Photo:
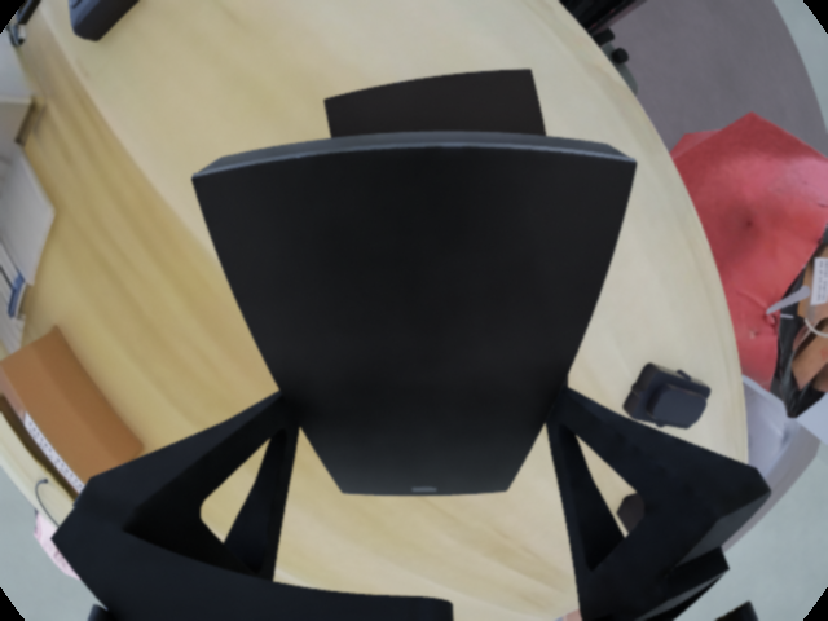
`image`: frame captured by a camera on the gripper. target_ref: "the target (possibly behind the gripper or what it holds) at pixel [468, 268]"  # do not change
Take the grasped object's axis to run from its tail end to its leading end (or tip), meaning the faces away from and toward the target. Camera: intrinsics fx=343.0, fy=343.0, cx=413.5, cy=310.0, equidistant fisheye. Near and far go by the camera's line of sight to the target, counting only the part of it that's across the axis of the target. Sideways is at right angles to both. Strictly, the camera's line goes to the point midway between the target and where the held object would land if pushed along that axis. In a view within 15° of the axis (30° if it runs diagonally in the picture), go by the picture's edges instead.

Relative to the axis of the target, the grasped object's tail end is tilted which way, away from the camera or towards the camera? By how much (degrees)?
away, 21°

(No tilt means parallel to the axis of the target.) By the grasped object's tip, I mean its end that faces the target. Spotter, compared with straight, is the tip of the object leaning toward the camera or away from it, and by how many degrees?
Toward the camera, 21°

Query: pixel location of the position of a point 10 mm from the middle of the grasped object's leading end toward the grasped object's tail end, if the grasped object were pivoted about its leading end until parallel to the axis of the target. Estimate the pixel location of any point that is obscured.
(422, 399)

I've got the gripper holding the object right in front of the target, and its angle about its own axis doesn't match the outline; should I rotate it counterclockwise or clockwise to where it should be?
Rotate it 9° counterclockwise.

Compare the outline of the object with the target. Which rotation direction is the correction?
Counterclockwise

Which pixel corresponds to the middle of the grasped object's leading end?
(421, 384)

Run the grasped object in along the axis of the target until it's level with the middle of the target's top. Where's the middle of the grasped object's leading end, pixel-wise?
(416, 344)

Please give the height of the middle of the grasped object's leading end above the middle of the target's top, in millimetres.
35 mm

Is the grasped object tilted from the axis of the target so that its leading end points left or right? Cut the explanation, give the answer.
right

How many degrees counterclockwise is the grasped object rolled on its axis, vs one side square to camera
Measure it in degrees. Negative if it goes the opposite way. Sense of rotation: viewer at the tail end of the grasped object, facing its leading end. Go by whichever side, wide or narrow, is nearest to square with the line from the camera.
1

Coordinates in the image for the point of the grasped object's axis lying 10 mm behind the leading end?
(421, 408)

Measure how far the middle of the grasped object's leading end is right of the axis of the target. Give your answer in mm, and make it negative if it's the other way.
-32

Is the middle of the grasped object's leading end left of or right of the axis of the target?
left

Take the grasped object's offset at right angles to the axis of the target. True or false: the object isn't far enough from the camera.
False

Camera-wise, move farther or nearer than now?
Nearer
